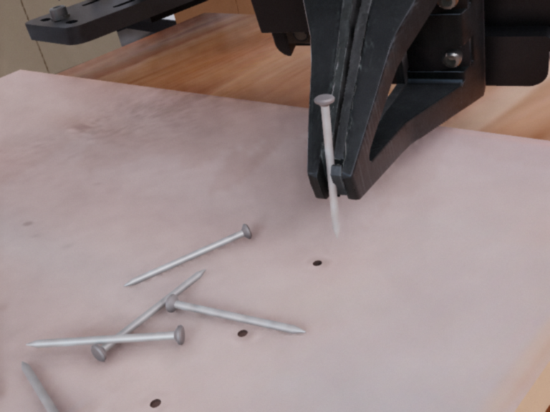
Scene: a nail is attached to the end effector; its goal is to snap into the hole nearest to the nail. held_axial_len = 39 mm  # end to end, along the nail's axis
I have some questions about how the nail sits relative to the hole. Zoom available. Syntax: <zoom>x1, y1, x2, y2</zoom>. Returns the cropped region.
<zoom>280, 130, 440, 290</zoom>
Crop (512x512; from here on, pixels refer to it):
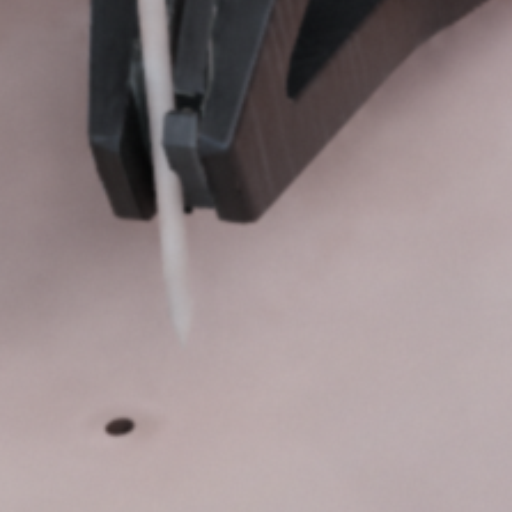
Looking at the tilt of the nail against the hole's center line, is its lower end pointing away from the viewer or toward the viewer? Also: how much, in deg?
0.2 degrees away
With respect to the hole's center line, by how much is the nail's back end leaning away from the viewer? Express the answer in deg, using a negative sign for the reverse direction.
-0.2
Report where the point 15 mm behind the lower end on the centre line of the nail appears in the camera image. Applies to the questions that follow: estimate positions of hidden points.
[168, 182]
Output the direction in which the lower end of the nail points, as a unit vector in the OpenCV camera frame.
[0.12, 0.86, 0.49]
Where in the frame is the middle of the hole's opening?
[119, 427]
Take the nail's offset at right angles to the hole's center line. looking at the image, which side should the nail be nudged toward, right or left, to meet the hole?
left
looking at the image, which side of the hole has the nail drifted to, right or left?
right
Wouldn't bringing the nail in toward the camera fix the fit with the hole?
No
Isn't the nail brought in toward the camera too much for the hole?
Yes
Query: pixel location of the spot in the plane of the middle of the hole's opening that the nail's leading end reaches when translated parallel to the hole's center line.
[197, 419]
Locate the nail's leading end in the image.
[183, 347]
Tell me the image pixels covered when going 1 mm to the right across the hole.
12.2
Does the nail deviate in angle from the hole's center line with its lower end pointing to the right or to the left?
Left
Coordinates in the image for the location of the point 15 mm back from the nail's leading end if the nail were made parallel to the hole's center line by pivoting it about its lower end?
[152, 184]
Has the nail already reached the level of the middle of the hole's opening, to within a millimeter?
No
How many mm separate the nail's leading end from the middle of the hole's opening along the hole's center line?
7.1 mm
